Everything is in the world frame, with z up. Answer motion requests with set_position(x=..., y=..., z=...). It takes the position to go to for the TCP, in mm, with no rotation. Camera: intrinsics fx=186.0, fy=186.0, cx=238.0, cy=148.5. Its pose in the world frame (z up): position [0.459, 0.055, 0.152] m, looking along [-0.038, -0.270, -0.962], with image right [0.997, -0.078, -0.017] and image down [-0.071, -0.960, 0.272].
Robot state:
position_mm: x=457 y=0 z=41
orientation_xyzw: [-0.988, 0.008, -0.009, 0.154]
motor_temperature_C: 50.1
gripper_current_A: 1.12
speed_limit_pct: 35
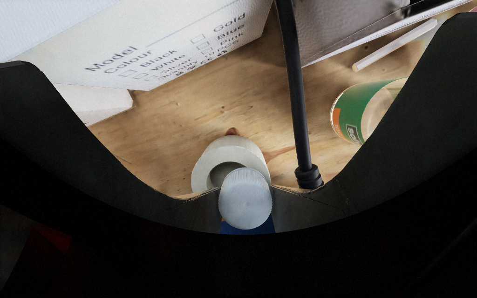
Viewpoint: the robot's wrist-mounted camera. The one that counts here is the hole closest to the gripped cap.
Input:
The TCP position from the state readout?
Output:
x=457 y=0 z=41
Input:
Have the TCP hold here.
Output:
set_position(x=457, y=0, z=41)
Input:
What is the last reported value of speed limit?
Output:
35%
